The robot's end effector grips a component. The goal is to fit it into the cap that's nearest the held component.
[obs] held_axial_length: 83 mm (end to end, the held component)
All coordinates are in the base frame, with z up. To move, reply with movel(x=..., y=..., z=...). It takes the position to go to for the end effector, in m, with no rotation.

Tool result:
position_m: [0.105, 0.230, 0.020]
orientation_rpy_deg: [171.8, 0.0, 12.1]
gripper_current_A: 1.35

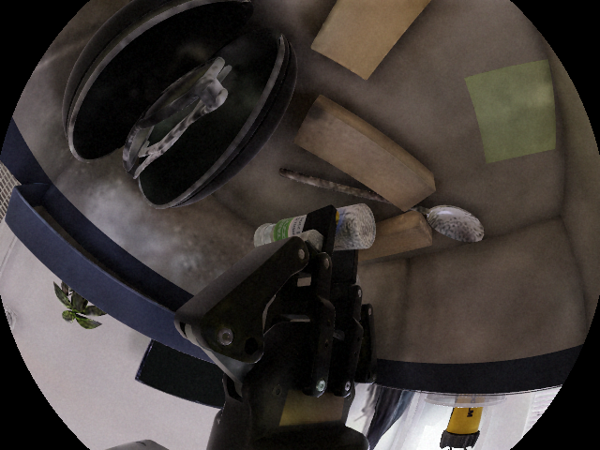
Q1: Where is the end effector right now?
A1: [0.105, 0.230, 0.020]
